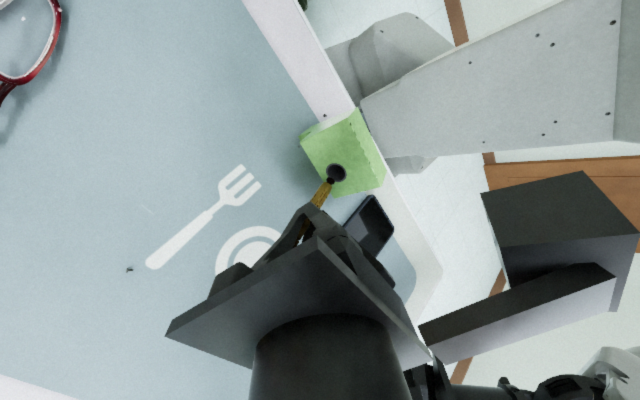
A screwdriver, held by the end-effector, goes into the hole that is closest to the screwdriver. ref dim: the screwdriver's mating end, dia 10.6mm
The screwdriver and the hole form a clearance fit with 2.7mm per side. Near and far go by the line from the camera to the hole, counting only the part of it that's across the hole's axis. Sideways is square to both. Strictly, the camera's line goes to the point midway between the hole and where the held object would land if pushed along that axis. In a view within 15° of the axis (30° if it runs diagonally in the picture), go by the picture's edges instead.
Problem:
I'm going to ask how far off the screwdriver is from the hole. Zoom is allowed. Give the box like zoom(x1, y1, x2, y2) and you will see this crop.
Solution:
zoom(280, 120, 380, 220)
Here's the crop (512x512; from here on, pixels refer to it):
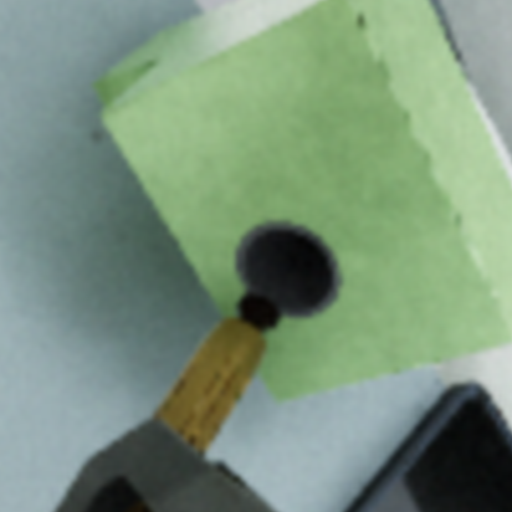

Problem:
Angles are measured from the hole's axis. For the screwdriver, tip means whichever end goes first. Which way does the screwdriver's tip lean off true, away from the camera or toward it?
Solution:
Toward

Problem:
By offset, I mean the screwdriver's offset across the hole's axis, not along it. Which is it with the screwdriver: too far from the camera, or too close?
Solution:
Too far from the camera, 8.9 mm.

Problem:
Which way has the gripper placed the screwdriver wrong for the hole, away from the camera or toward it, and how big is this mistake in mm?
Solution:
Away from the camera, 8.9 mm.
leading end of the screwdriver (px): [261, 308]
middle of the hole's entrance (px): [287, 271]
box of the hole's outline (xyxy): [243, 228, 332, 311]
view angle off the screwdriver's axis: 57°
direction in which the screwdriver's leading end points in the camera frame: [0.49, -0.75, 0.45]
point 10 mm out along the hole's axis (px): [266, 302]
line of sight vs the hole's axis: 37°
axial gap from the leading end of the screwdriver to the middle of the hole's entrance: 1.2 mm
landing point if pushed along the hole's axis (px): [263, 304]
